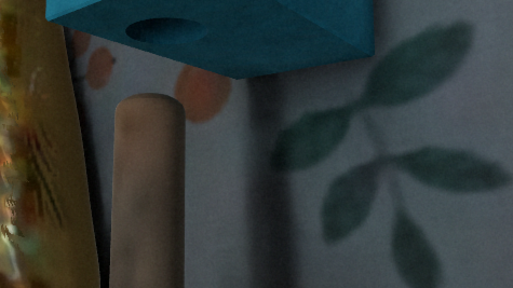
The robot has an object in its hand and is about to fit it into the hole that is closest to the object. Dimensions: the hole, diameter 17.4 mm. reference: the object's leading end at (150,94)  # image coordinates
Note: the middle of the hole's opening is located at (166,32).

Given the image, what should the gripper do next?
Tilt the object's rear end 4° away from the camera, pivoting on its leading end. Shift the object 3.3 mm right and 7.8 mm toward the camera. Then push it straight in.
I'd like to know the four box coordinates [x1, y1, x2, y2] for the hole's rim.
[125, 17, 208, 44]
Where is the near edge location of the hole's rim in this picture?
(167,17)
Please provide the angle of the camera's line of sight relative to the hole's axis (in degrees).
72°
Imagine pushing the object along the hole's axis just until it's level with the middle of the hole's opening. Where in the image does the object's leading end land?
(151,43)
